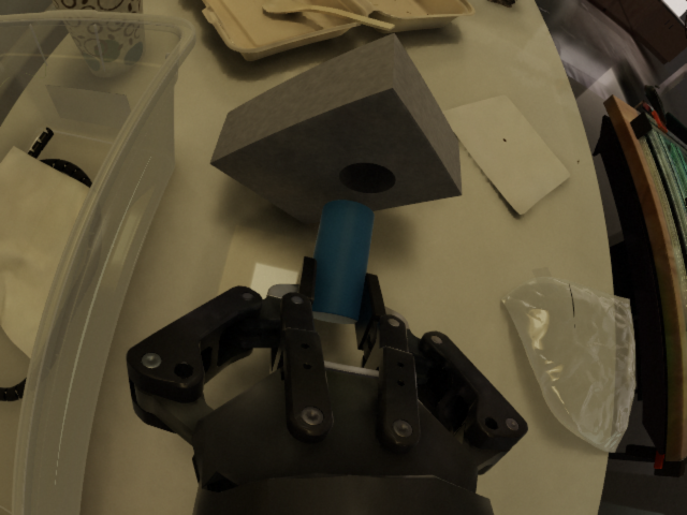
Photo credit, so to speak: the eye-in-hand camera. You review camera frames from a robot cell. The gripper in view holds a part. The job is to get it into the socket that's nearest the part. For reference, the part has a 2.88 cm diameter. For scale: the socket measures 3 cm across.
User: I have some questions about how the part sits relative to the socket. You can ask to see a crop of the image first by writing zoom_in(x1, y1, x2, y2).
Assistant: zoom_in(240, 130, 500, 390)
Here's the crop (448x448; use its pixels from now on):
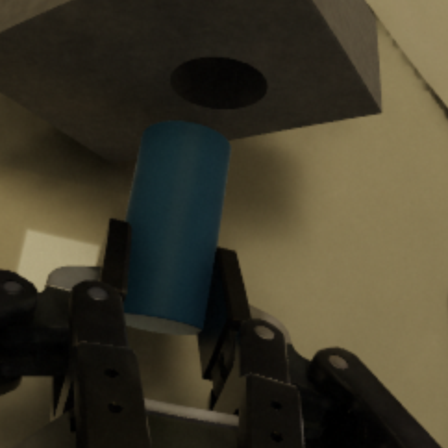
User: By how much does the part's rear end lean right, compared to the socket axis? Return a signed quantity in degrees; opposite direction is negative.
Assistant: -3
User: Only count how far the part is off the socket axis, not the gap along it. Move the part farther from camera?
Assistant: No
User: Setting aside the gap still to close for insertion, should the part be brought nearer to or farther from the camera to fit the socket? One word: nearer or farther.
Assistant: nearer
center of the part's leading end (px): [186, 142]
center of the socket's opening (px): [218, 84]
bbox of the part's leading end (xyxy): [142, 119, 231, 162]
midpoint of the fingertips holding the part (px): [164, 261]
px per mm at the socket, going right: 3.3
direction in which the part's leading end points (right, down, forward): [0.16, -0.93, 0.32]
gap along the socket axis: 13.5 mm
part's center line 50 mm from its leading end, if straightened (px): [169, 296]
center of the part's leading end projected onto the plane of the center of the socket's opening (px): [190, 105]
